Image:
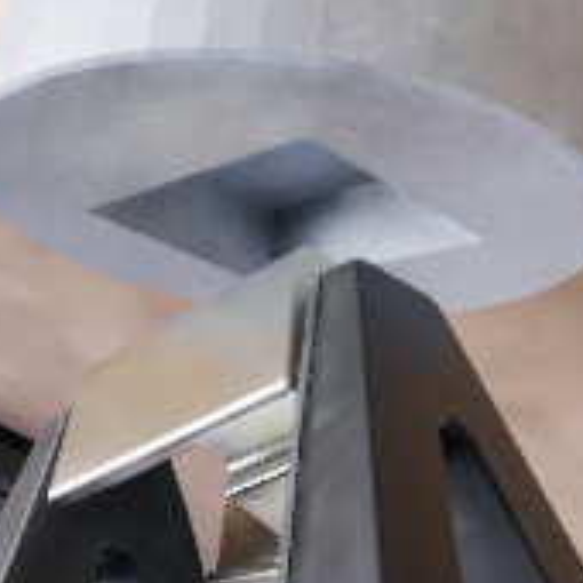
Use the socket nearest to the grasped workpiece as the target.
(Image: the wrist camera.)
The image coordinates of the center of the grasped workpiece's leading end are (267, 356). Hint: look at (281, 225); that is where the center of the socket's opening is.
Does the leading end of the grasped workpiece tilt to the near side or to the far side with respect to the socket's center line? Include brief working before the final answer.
If it were straight, the grasped workpiece would be seen about 77° from end-on
It's seen about 53° from end-on
Its tail end leans 77 - 53 = 24° to the near side, so its leading end points to the far side
=> Far side
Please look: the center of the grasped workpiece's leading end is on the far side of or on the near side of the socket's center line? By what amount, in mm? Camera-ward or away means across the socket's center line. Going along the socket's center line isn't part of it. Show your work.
Leading end at (267, 356), socket at (281, 225)
Gap along the axis ≈ 16.7 mm
Pushed straight in, it lands at (284, 218)
Its miss has a component of 7.9 px to the near side
Scale that way ≈ 3.07 px/mm
Offset = 7.9 / 3.07 = 2.6 mm
=> 2.6 mm to the near side
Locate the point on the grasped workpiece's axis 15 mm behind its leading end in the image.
(255, 480)
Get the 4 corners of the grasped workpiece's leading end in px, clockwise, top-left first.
(91, 356), (304, 234), (449, 356), (238, 451)
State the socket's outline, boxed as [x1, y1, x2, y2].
[84, 136, 486, 285]
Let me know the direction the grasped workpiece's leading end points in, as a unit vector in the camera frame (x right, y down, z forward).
[0.05, -0.65, 0.76]
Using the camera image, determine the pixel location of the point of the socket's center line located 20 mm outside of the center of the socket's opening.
(261, 391)
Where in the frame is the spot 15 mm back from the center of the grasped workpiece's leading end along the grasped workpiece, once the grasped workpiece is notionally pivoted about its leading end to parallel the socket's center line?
(250, 499)
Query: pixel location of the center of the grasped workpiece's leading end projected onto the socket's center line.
(265, 361)
